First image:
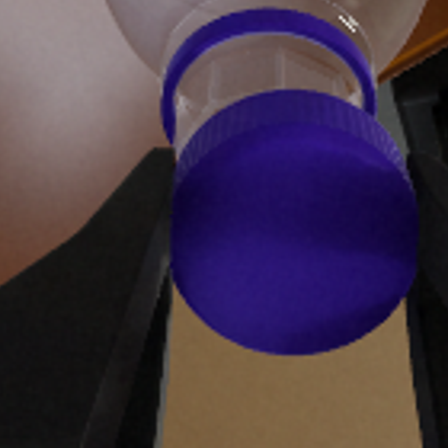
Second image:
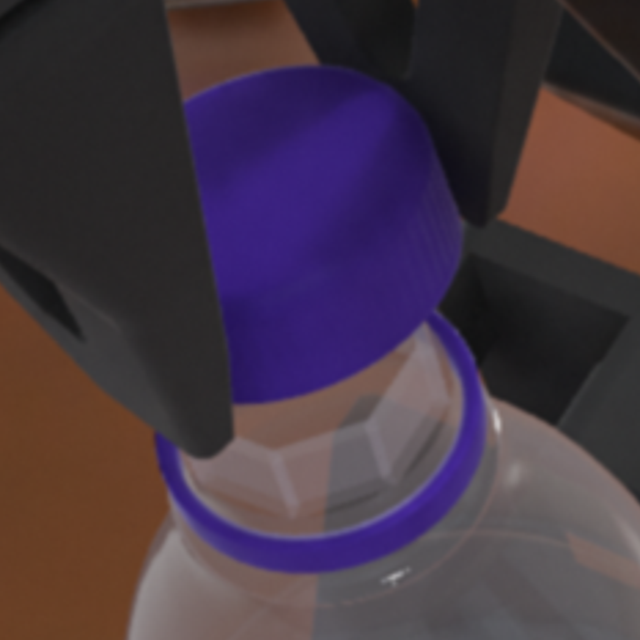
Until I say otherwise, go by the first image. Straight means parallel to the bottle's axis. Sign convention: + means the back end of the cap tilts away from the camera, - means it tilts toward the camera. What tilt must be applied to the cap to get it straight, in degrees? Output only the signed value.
+11.6
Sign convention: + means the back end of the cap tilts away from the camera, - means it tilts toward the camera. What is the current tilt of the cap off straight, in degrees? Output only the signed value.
-11.6
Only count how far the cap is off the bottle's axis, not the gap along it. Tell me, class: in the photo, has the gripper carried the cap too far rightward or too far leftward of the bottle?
It has carried it too far rightward.
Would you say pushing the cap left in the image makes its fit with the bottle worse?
No
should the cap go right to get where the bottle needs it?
no
